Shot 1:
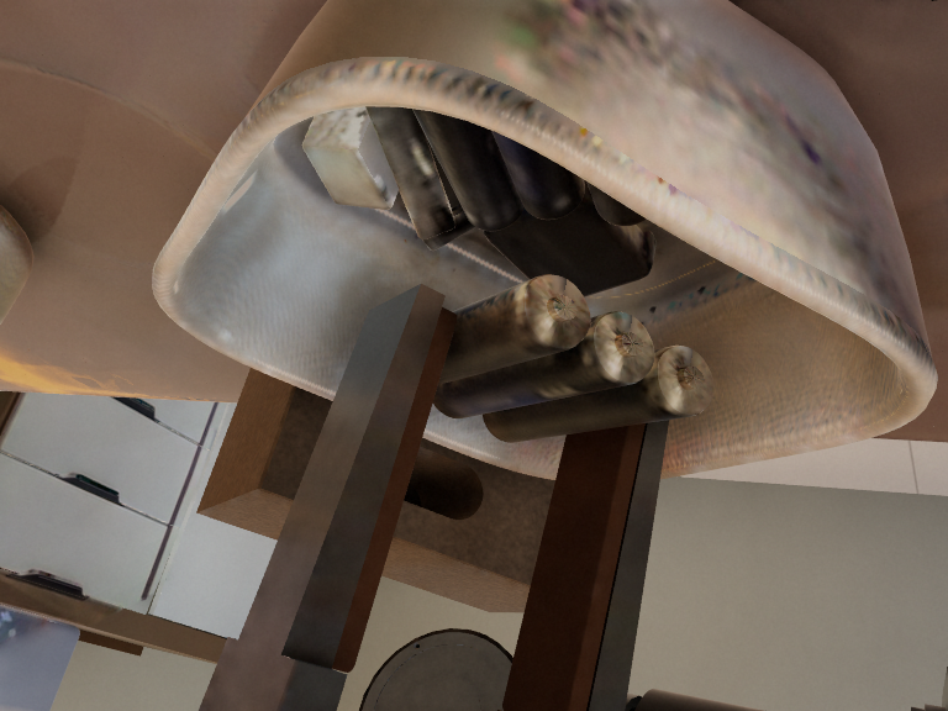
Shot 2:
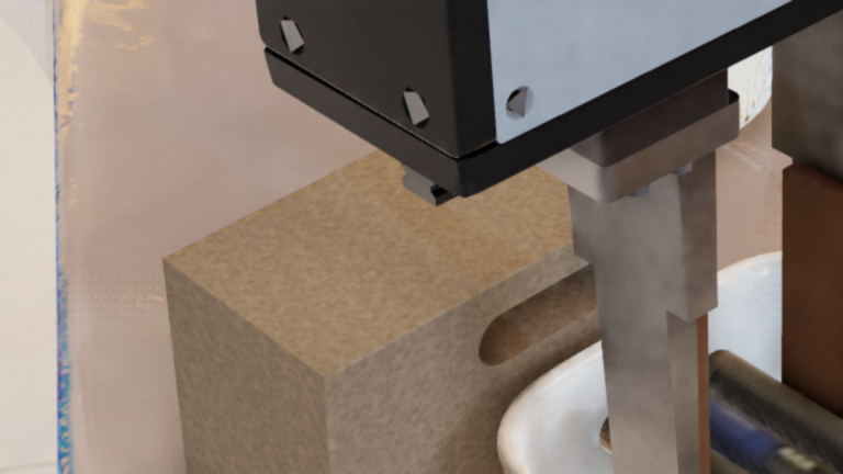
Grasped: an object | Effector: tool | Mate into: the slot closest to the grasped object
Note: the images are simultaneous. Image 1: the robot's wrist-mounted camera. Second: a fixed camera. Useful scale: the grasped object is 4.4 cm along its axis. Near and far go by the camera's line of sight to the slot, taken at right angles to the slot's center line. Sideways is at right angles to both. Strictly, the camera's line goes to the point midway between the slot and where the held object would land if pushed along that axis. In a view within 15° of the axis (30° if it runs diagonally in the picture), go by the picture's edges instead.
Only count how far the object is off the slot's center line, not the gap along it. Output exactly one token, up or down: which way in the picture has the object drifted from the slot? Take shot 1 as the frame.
up
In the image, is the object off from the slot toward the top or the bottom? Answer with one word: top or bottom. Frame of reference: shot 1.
top
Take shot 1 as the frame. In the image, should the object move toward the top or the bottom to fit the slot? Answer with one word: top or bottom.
bottom
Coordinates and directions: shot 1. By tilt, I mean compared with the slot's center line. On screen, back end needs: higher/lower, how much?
Higher, 5°
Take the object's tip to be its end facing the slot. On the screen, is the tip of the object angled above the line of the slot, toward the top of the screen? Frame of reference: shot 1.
Yes
